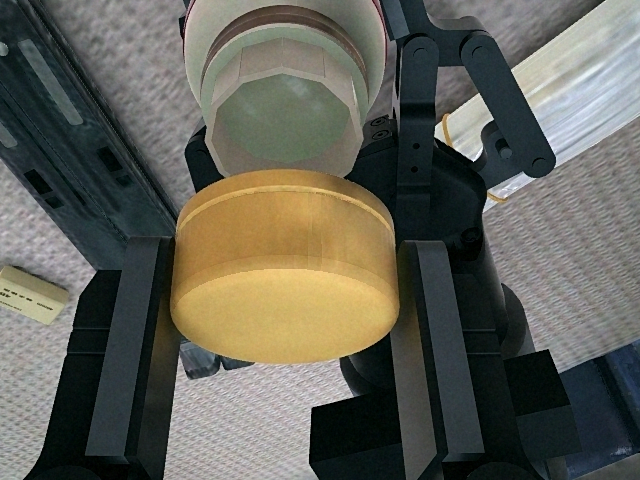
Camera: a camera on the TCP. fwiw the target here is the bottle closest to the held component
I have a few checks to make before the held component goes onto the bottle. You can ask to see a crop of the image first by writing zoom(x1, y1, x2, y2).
zoom(50, 30, 420, 400)
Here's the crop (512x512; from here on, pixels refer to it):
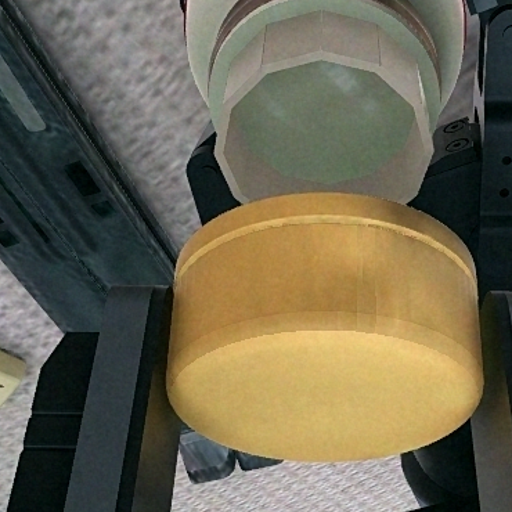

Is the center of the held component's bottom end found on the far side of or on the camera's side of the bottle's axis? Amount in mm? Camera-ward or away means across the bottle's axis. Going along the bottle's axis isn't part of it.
3.3 mm to the far side

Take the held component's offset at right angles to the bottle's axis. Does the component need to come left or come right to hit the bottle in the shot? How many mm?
Left, 0.7 mm

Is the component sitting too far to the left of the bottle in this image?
No

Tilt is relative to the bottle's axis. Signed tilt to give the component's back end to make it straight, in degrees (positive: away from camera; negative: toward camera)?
-15°

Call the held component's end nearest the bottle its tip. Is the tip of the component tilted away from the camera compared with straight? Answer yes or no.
no

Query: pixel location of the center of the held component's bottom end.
(327, 284)

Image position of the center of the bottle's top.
(324, 151)

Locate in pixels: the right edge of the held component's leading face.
(473, 286)

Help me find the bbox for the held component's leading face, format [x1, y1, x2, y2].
[175, 191, 475, 354]

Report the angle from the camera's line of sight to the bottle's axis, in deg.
33

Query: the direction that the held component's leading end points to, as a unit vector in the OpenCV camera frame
[-0.02, -0.84, 0.53]

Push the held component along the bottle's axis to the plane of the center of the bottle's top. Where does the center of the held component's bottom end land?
(328, 169)

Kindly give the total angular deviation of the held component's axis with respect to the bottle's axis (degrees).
15
